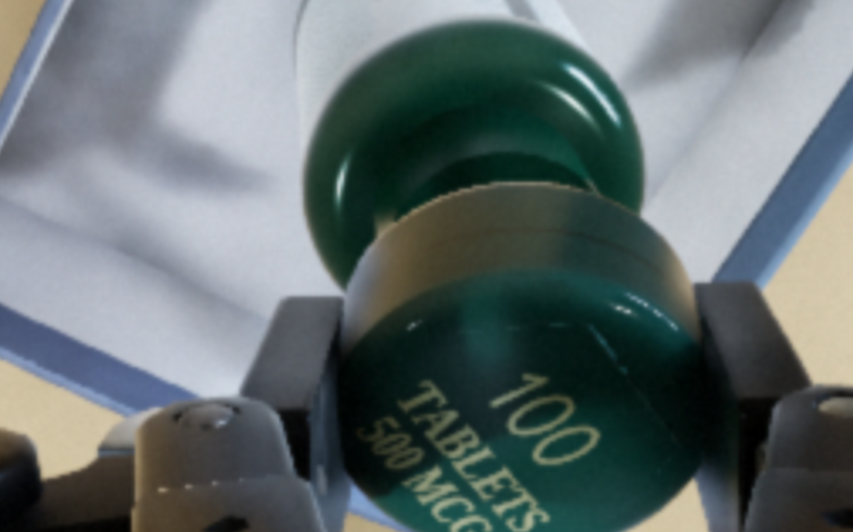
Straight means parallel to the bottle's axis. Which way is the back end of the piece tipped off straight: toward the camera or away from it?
The back end is tipped away from the camera.
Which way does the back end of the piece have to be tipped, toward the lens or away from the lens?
Toward the lens
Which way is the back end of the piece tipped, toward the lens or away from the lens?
Away from the lens
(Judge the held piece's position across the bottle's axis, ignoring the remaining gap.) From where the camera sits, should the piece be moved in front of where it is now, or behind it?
behind
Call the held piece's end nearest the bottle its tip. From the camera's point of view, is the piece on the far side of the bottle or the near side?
The near side
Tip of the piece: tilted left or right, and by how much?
Right by 10°
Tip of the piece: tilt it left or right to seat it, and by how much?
Left by 10°
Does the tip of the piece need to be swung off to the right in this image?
No.
